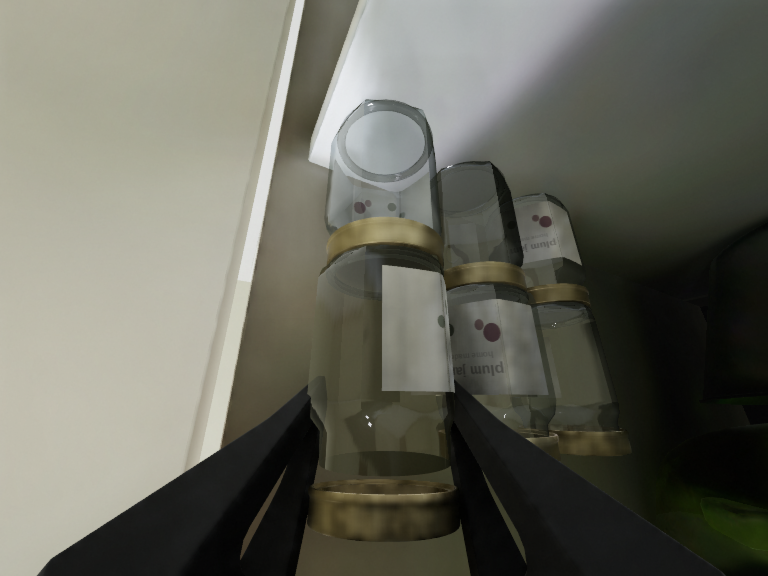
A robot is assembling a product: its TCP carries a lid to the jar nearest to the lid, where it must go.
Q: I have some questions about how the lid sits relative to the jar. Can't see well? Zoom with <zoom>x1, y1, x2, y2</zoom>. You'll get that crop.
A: <zoom>280, 320, 530, 570</zoom>
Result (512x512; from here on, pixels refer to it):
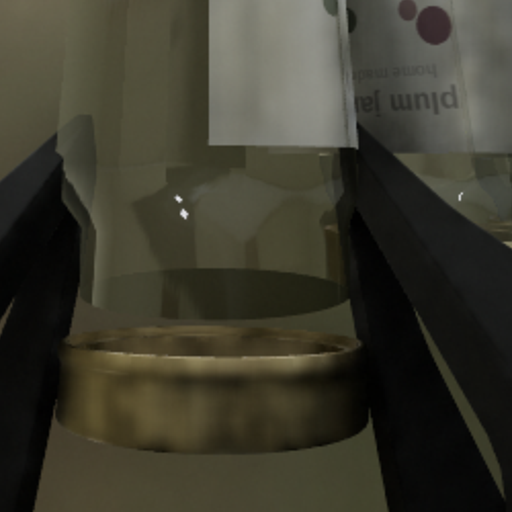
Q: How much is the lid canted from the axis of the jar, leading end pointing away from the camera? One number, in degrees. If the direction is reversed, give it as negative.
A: +8.0
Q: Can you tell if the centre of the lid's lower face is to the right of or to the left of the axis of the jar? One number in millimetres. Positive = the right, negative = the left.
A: -0.3
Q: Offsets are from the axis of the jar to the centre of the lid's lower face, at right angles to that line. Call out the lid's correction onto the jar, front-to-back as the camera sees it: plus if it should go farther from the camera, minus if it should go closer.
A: -6.1 mm
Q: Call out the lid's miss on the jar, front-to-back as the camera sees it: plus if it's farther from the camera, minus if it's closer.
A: +6.1 mm
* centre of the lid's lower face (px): (212, 338)
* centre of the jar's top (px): (214, 289)
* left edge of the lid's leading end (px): (62, 336)
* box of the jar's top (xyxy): [78, 268, 350, 321]
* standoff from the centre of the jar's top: 7.8 mm
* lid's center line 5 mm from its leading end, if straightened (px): (212, 376)
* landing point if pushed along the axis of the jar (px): (212, 282)
